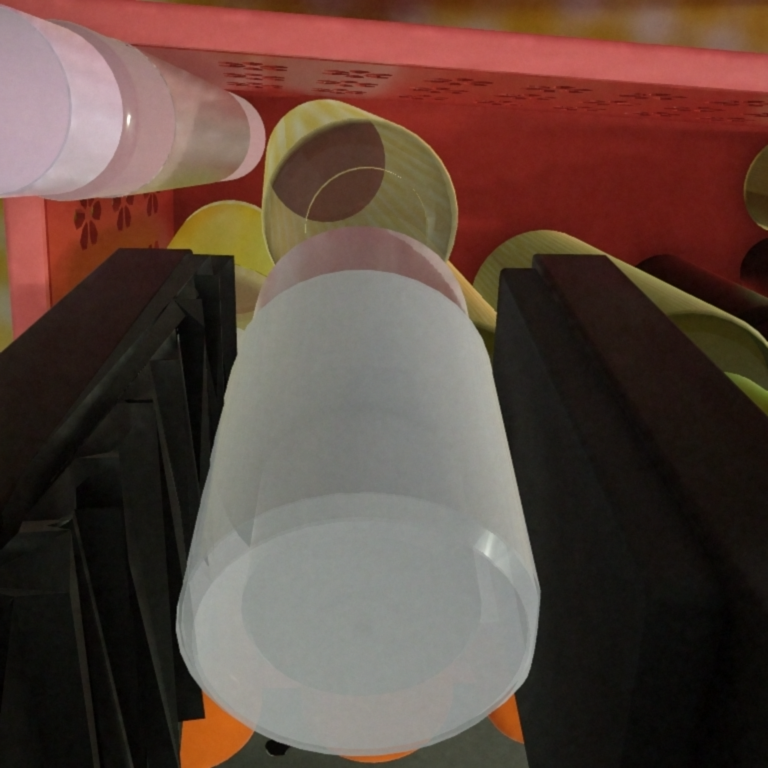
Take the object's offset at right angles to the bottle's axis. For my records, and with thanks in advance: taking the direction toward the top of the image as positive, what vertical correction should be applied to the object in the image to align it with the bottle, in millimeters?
+4.0 mm

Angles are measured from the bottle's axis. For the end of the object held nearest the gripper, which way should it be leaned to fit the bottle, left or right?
right

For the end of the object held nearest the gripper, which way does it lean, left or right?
left

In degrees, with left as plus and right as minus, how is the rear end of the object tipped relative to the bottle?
+5.8°

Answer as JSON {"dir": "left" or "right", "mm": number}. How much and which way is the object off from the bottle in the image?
{"dir": "left", "mm": 4.5}

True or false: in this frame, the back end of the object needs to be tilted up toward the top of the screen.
True
